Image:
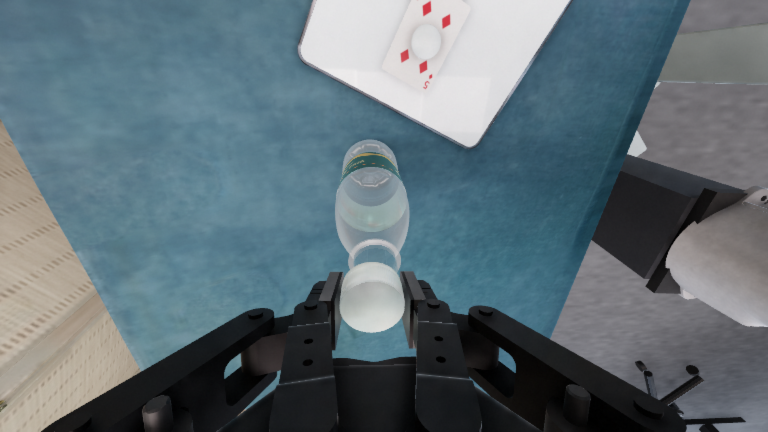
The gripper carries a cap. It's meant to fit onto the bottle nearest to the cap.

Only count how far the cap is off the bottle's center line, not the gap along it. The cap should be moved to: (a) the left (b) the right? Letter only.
b
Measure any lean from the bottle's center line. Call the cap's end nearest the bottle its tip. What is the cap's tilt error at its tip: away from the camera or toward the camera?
The tip is off by 3° away from the camera.
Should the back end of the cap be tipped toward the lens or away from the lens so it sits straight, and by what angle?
Away from the lens, 3°
